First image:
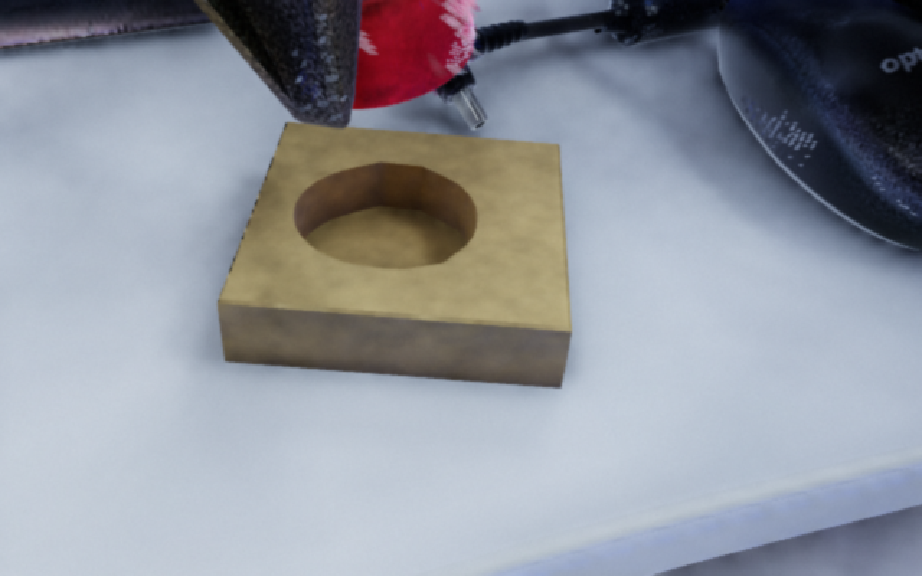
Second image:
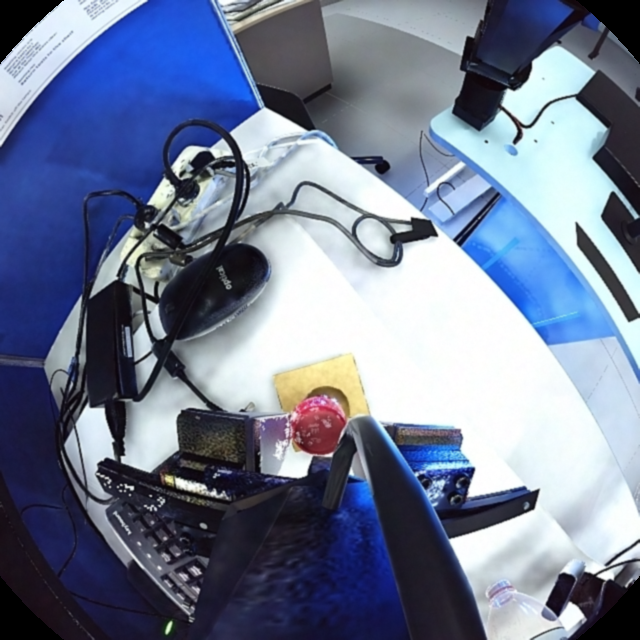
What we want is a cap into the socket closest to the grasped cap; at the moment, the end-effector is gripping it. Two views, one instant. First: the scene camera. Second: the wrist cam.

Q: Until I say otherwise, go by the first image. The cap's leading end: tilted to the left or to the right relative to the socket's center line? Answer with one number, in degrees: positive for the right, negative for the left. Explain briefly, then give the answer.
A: Leading end at [391, 61]
10 mm back along its center line: [378, 8]
If it were straight, that would be at [392, 5]
The difference has a component of 13.8 px to the left
At about 6.07 px/mm, that's 13.8 / 6.07 = 2.3 mm
Its tail end leans asin(2.3 / 10) = 13° that way, so its leading end points to the right
Answer: 13
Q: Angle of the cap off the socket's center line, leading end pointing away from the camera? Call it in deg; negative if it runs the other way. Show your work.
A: If it were straight, the cap would be seen about 64° from end-on
It's seen about 61° from end-on
Its tail end leans 64 - 61 = 3° nearer to the camera, so its leading end points further from the camera
Answer: 3
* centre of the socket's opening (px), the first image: [388, 212]
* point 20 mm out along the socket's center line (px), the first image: [390, 122]
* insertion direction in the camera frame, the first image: [-0.06, 0.76, 0.64]
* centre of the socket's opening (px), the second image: [325, 409]
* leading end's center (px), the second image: [318, 418]
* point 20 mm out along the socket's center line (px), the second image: [321, 414]
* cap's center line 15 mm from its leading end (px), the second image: [318, 428]
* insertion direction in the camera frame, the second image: [0.15, 0.15, 0.98]
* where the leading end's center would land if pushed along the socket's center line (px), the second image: [325, 410]
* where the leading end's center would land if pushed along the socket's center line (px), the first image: [388, 210]
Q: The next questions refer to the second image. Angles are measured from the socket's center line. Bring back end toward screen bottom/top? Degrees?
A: Toward screen top, 11°
